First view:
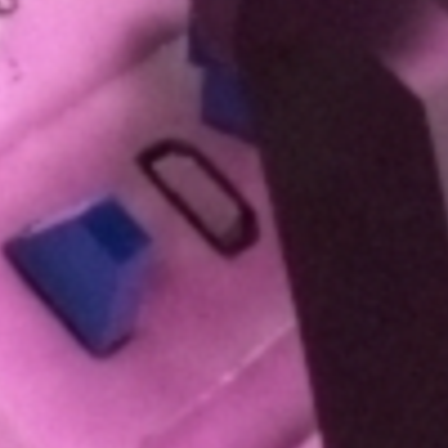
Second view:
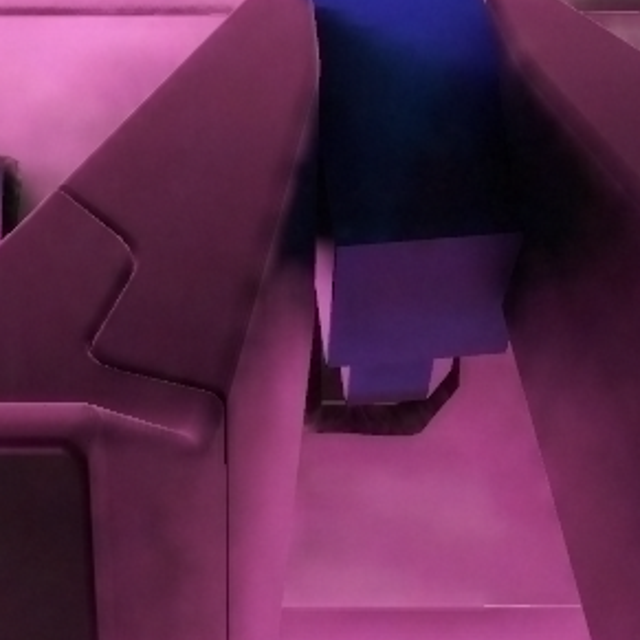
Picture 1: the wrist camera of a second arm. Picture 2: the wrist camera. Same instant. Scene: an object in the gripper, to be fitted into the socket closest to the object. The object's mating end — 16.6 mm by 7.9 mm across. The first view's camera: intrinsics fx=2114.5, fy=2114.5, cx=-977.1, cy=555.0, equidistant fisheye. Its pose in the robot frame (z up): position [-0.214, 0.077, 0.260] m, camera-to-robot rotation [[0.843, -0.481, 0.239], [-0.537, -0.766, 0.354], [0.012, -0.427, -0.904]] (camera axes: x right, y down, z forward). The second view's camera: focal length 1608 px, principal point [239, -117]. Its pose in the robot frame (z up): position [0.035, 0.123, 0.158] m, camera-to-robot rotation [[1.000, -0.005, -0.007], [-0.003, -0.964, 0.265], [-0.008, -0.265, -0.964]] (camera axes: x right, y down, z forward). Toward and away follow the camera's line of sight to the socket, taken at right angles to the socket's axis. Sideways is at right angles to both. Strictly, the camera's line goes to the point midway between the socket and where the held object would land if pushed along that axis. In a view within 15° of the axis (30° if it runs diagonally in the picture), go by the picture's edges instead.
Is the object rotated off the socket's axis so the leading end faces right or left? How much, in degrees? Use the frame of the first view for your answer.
26 deg right

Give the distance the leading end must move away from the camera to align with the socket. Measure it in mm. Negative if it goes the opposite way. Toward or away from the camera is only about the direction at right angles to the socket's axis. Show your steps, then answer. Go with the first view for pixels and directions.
Leading end at [254, 131], socket at [203, 194]
Gap along the axis ≈ 18.7 mm
Pushed straight in, it lands at [202, 198]
Its miss has a component of 3.5 px towards the camera
Scale that way ≈ 4.07 px/mm
Offset = 3.5 / 4.07 = 0.9 mm
Answer: +0.9

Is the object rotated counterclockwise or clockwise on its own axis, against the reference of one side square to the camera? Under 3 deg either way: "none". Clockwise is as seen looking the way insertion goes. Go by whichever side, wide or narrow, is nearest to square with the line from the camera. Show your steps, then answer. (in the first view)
Across its leading end, its midline runs from [210, 112] to [300, 150]
Square to the camera, that would run from [203, 123] to [305, 139]
So it's rolled about 24° clockwise
Answer: Clockwise

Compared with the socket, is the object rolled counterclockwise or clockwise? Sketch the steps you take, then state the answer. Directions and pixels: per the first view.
Across its leading end, its midline runs from [210, 112] to [300, 150]
Matched to the socket, that would run from [212, 110] to [297, 152]
So it's rolled about 5° counterclockwise
Answer: Counterclockwise
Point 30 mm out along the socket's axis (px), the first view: [288, 84]
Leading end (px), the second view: [383, 295]
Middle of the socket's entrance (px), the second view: [376, 294]
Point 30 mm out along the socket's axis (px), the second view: [408, 286]
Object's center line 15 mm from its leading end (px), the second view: [396, 188]
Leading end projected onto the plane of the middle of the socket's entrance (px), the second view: [366, 299]

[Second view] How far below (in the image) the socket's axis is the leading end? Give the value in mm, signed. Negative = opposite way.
+0.4
